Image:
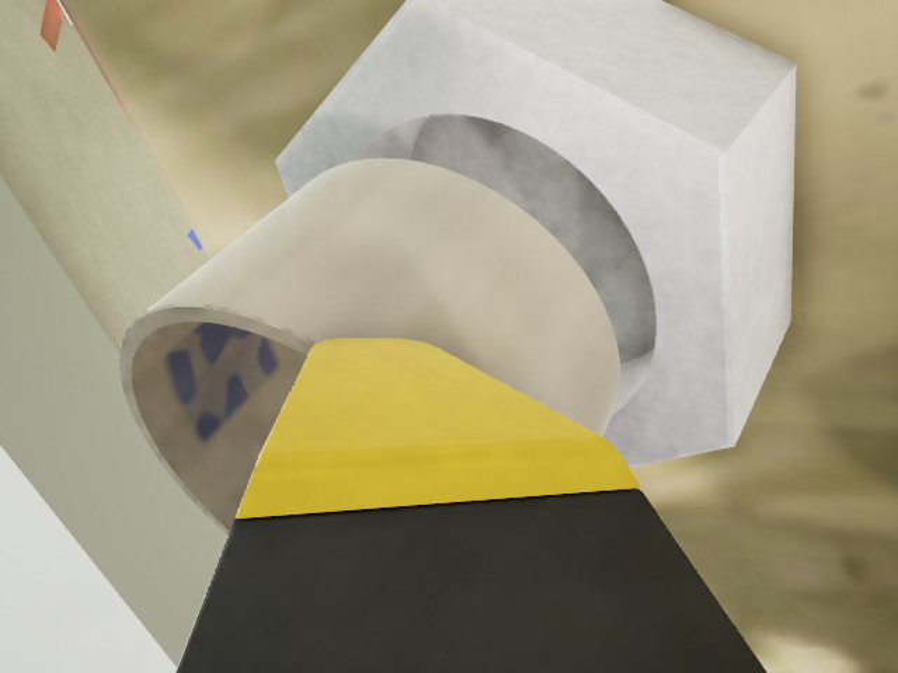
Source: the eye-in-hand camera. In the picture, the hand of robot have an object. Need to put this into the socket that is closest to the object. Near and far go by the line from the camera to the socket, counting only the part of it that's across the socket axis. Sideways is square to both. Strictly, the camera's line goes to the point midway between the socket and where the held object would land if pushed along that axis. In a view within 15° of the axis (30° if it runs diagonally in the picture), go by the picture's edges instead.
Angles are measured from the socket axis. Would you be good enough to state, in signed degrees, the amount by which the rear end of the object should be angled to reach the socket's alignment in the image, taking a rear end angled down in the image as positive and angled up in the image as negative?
-6°
